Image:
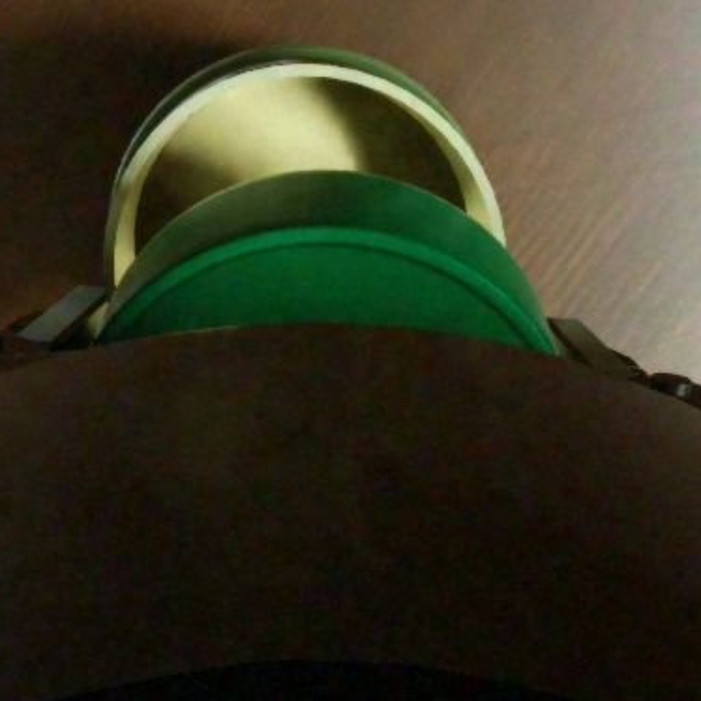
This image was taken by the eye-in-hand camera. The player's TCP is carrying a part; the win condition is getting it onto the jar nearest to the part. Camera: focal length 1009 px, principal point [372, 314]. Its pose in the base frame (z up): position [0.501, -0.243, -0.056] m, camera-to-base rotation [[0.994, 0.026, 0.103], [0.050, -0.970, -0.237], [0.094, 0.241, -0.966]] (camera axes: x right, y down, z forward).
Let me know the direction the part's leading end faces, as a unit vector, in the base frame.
[0.06, 0.16, -0.99]
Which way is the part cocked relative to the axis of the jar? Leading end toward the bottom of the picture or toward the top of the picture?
Up
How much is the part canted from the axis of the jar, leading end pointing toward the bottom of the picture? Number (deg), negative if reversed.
-9
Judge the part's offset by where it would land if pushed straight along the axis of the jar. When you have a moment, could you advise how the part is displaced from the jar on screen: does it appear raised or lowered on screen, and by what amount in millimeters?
Lowered, 17.0 mm
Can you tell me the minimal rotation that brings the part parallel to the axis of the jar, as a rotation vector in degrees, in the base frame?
[-9, 3, 0]
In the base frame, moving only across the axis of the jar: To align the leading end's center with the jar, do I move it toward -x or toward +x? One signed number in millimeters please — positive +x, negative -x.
-3.1
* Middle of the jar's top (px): [308, 271]
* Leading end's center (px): [326, 392]
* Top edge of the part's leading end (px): [323, 168]
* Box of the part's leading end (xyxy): [95, 169, 554, 578]
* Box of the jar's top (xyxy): [104, 67, 502, 456]
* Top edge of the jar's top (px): [304, 61]
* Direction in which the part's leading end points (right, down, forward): [-0.03, -0.39, 0.92]
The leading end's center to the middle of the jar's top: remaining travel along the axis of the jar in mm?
Unclear when looking along the axis: roughly 0 to 12 mm. A side view would settle it.
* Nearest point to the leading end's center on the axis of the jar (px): [309, 281]
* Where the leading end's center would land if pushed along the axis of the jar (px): [324, 377]
